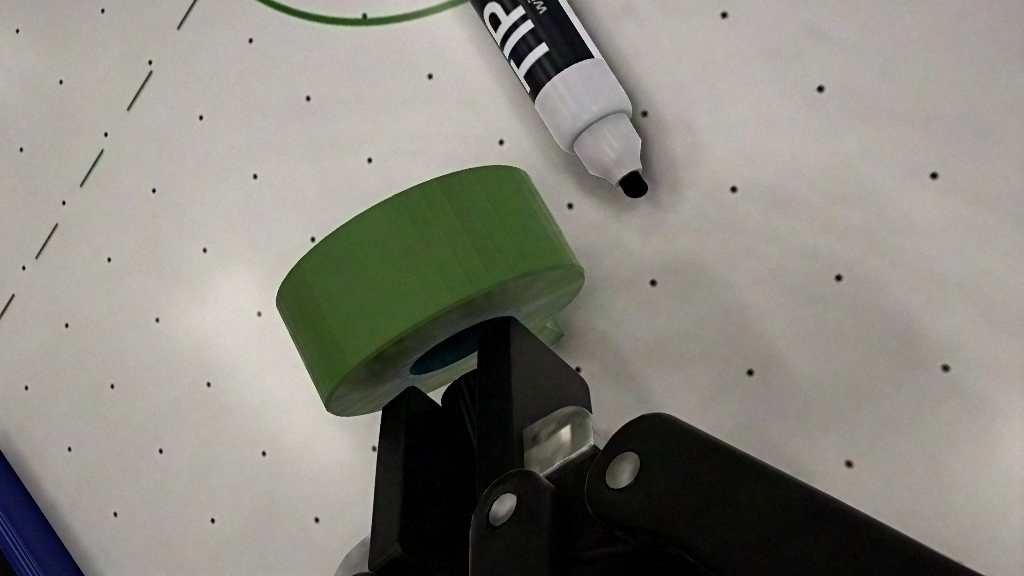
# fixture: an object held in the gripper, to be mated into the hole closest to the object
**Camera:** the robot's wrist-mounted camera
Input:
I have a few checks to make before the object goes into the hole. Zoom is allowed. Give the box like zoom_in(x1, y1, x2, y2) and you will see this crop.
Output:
zoom_in(320, 270, 550, 500)
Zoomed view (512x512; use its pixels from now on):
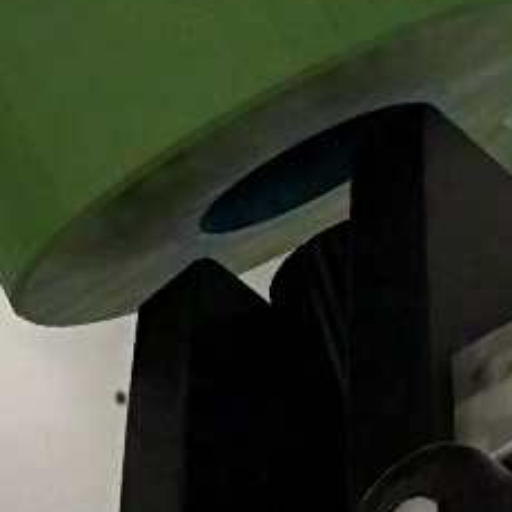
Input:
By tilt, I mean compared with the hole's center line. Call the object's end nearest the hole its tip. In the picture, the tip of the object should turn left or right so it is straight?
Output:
left
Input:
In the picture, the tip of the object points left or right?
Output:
right
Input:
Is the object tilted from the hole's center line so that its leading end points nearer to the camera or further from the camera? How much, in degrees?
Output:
17° further
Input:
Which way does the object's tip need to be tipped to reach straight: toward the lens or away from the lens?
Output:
Toward the lens, by 17°.
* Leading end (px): (364, 261)
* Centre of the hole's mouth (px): (313, 169)
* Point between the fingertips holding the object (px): (367, 275)
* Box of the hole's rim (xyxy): [198, 102, 425, 233]
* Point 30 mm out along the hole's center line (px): (495, 510)
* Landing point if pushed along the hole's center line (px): (315, 169)
